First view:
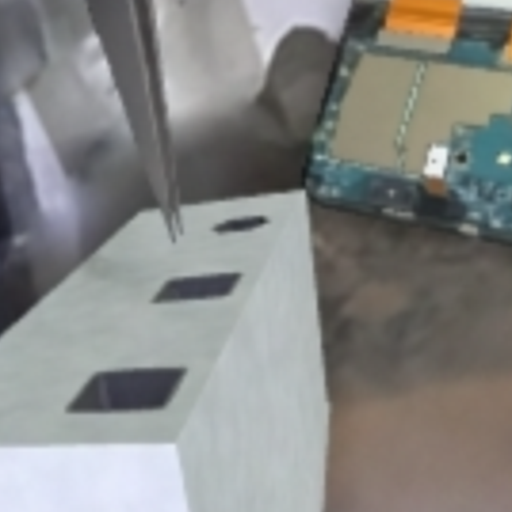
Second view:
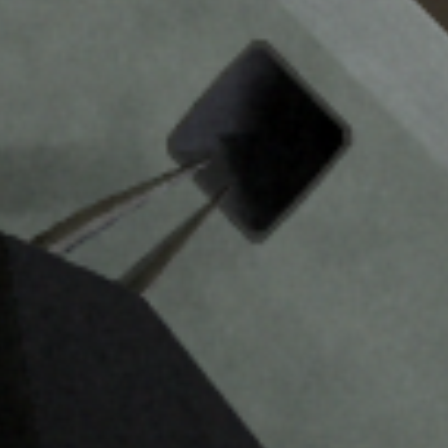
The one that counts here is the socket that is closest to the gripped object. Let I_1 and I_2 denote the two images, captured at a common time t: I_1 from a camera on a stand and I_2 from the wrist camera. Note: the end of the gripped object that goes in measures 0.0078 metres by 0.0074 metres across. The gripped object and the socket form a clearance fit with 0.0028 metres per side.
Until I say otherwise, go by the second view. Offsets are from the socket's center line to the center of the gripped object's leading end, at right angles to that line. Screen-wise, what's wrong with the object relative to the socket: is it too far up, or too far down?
It's too far down on the screen.

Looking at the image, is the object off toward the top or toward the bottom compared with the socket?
It's off toward the bottom of the image.

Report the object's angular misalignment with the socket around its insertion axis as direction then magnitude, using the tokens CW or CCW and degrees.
CW 13

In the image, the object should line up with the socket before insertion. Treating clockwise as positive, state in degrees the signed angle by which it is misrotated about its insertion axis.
+13°

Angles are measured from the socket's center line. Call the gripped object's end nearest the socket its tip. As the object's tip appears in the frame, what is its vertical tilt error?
Tip tilted up

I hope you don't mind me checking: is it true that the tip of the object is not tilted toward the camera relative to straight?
Yes

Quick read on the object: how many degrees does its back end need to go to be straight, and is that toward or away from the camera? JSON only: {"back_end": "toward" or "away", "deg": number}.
{"back_end": "away", "deg": 6}

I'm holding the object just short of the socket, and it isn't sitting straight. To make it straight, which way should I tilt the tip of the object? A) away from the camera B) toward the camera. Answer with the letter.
B
